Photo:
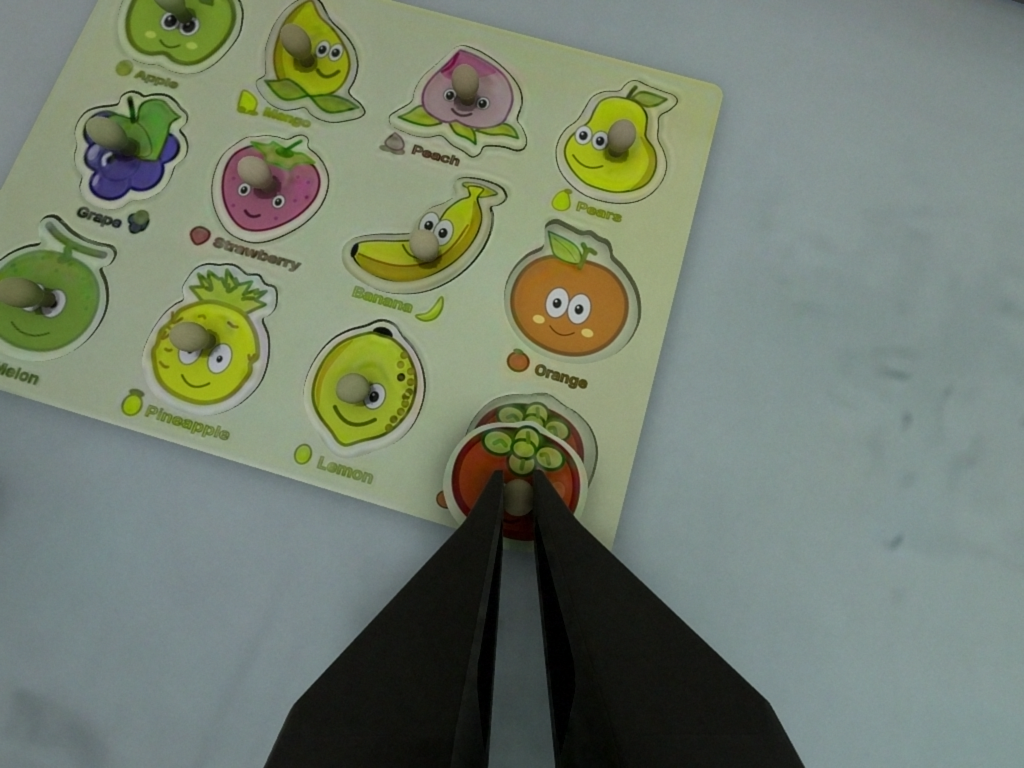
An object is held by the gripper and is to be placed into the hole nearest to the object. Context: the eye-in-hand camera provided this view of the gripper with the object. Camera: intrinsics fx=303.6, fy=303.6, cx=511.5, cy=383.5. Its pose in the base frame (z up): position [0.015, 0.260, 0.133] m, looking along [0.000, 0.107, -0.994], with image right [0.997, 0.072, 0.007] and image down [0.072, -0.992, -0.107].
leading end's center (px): (515, 481)
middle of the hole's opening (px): (530, 453)
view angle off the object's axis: 11°
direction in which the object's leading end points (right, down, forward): [0.00, 0.11, 0.99]
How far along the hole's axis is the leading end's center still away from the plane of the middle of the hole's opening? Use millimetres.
Hard to tell when looking along the axis: about 0 to 11 mm. A look from the side would help.
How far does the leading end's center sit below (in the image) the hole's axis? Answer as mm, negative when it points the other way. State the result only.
10.2
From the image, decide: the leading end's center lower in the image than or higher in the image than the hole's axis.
lower
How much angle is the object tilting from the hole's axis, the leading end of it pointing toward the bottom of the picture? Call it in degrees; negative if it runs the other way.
0
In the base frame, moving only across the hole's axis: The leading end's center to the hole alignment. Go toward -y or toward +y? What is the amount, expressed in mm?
10.6 mm +y
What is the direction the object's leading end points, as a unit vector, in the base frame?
[0.01, -0.01, -1.00]
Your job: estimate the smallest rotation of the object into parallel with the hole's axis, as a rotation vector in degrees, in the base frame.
[0, 1, 0]
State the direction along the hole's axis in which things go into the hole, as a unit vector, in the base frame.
[0.00, 0.00, -1.00]
